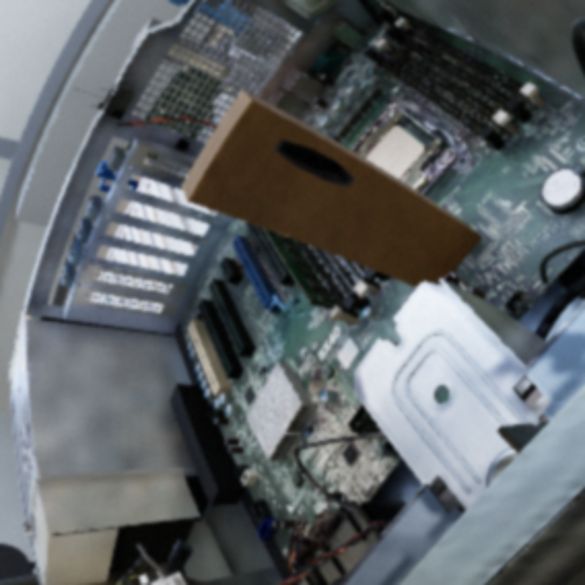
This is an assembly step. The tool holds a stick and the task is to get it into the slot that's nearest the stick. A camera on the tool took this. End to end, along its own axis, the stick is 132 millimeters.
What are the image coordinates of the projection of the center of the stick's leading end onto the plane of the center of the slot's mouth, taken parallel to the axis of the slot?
(309, 172)

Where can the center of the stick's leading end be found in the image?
(525, 425)

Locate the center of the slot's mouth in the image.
(316, 164)

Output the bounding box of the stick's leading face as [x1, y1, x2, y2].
[495, 421, 550, 430]

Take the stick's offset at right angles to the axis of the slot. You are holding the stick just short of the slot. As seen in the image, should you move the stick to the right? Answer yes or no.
Yes

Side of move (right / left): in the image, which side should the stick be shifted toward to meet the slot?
Right

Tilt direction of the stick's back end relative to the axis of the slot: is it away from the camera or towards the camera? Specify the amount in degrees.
7° away

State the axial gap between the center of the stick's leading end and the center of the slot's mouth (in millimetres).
130.7
